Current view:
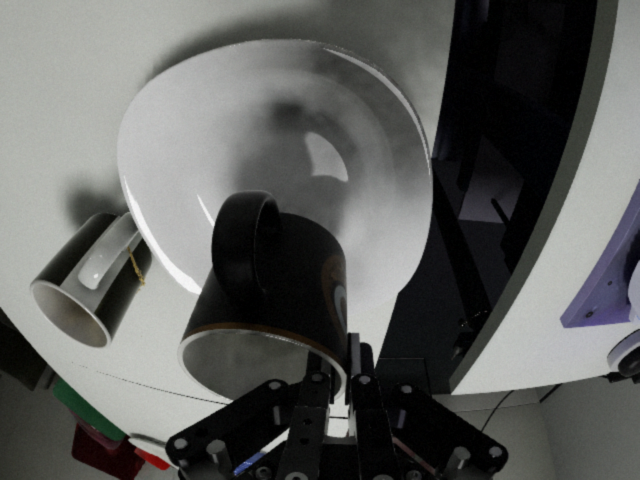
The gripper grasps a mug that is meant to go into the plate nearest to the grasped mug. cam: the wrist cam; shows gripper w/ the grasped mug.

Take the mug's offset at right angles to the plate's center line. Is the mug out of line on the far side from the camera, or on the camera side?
On the far side from the camera, 28.4 mm.
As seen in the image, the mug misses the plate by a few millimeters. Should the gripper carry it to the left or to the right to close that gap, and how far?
To the left, 22.5 mm
